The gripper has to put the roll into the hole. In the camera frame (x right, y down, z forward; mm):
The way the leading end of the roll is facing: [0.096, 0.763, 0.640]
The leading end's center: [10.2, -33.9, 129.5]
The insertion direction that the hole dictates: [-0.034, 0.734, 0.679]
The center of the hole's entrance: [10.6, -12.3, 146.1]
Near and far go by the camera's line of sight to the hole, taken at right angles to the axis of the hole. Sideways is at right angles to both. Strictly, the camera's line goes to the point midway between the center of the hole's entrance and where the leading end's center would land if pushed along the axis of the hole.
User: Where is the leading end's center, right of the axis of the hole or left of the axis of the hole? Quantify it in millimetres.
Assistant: Left, 1.7 mm

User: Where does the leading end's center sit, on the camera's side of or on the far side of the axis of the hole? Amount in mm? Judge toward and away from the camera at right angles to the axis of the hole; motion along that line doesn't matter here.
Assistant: Far side, 2.3 mm

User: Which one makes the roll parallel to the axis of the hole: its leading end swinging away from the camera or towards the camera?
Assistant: Away

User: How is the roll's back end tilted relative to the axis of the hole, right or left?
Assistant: Left
